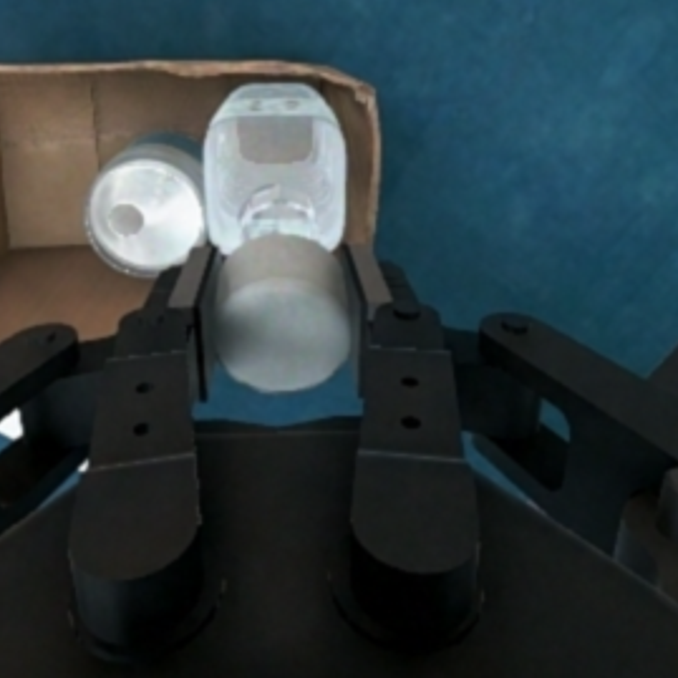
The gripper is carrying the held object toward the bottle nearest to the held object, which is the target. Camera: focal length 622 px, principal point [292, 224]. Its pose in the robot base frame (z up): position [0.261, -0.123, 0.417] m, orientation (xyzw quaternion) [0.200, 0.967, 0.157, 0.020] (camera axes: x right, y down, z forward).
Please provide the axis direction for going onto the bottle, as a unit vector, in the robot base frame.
[0.00, 0.00, -1.00]

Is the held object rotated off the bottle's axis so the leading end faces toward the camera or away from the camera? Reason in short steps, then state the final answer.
Leading end at [281, 289]
20 mm back along its center line: [281, 340]
If it were straight, that would be at [282, 327]
The difference has a component of 13.5 px away from the camera
At about 4.09 px/mm, that's 13.5 / 4.09 = 3.3 mm
Its back end leans asin(3.3 / 20) = 9° that way, so its leading end points toward the camera
Answer: Toward

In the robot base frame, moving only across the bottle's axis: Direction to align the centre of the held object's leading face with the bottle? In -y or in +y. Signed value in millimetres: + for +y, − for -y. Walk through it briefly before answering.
Move right ≈ 0.0 mm, along [-0.92, 0.38, 0.00]
Move away from the camera ≈ 2.4 mm, along [0.38, 0.92, 0.00]
y: 0.0 × 0.38 + 2.4 × 0.92 = 2.2 mm
Answer: +2.2

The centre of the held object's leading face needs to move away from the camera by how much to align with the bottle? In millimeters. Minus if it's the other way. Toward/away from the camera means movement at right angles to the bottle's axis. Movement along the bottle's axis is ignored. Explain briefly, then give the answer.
Leading end at [281, 289], bottle at [280, 238]
Gap along the axis ≈ 45.5 mm
Pushed straight on, it lands at [280, 231]
Its miss has a component of 7.1 px toward the camera
Scale that way ≈ 2.96 px/mm
Offset = 7.1 / 2.96 = 2.4 mm
Answer: +2.4

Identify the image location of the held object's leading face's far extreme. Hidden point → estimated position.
[282, 341]

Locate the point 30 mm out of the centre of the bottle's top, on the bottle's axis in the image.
[281, 274]

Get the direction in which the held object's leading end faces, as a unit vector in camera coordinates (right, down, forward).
[-0.01, -0.46, 0.89]
